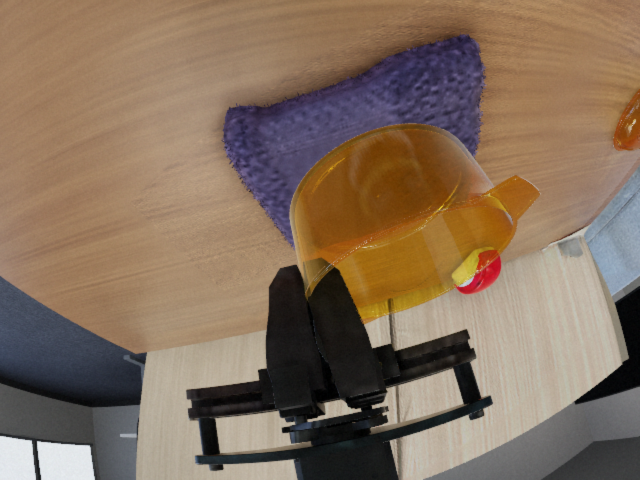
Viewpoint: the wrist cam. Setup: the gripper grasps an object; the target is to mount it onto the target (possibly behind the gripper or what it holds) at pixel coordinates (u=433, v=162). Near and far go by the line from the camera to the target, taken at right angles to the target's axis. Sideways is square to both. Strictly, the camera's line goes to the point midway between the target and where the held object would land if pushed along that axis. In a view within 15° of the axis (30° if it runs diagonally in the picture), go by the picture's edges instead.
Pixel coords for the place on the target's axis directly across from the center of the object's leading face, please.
(440, 173)
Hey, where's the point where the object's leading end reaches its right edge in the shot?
(463, 151)
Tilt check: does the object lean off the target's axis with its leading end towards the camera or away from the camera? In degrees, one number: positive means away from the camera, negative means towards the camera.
-1
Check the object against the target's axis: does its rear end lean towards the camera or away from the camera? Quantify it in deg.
1 deg away
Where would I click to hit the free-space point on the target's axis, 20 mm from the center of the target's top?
(454, 195)
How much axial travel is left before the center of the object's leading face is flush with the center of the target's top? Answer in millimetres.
7 mm
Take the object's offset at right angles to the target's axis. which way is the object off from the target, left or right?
left
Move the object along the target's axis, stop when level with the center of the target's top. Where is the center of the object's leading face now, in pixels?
(376, 183)
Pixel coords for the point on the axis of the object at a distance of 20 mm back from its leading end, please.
(399, 234)
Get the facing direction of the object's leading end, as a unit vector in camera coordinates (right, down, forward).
[-0.24, -0.83, 0.51]
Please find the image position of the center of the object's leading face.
(382, 196)
